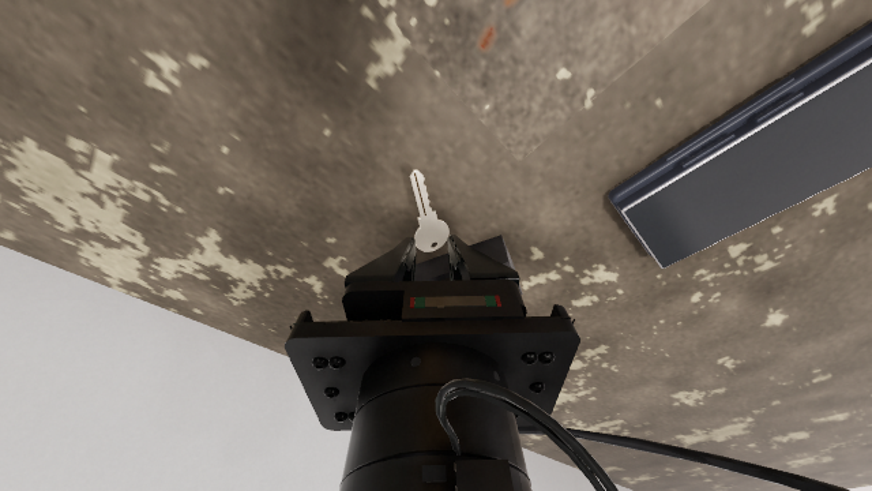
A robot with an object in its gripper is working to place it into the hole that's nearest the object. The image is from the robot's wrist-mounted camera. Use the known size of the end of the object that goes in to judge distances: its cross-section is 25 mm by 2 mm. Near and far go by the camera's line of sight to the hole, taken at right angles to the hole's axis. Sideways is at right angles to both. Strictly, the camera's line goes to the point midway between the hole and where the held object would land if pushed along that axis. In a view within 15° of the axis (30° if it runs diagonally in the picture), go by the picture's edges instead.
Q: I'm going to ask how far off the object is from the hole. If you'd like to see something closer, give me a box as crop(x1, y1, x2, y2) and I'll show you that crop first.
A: crop(350, 150, 510, 310)
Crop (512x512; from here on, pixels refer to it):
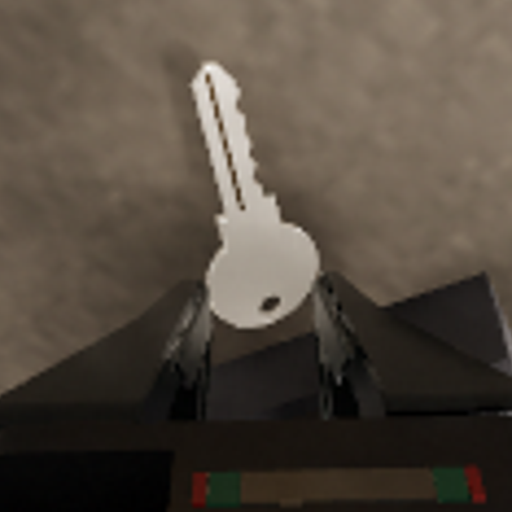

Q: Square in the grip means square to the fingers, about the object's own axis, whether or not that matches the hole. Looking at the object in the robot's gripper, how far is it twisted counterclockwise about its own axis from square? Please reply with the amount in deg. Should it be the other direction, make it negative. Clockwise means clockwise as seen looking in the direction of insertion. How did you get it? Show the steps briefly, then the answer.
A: Across its leading end, its midline runs from (249, 330) to (298, 308)
Square in the fingers, that would run from (247, 323) to (301, 315)
So it's rolled about 24° counterclockwise
Answer: 24

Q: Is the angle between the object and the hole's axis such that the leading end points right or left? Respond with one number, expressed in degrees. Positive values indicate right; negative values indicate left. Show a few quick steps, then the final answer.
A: Leading end at (274, 319)
50 mm back along its center line: (221, 120)
If it were straight, that would be at (160, 131)
The difference has a component of 56.9 px right
At about 5.47 px/mm, that's 56.9 / 5.47 = 10.4 mm
Its back end leans asin(10.4 / 50) = 12° that way, so its leading end points left
Answer: -12

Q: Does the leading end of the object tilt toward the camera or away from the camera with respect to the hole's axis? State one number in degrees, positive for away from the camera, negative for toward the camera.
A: 8

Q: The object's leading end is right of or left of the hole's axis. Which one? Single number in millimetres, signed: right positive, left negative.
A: 6.1

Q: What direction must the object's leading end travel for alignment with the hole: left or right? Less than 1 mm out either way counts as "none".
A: Left

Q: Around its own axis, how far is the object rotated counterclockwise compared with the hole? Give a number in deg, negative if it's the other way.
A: 24

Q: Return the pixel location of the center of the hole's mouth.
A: (296, 407)

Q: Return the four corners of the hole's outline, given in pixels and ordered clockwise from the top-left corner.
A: (241, 417), (353, 380), (354, 397), (240, 434)

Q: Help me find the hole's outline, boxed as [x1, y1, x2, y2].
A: [240, 380, 354, 434]

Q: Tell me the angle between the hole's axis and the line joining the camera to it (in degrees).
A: 49

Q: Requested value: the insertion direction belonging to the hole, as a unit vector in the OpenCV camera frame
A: [0.42, 0.70, 0.58]

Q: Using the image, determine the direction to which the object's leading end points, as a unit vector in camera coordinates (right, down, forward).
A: [0.19, 0.73, 0.66]

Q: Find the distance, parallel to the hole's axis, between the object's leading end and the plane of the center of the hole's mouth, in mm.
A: 25.5 mm

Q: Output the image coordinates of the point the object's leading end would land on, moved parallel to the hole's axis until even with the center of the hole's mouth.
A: (320, 396)
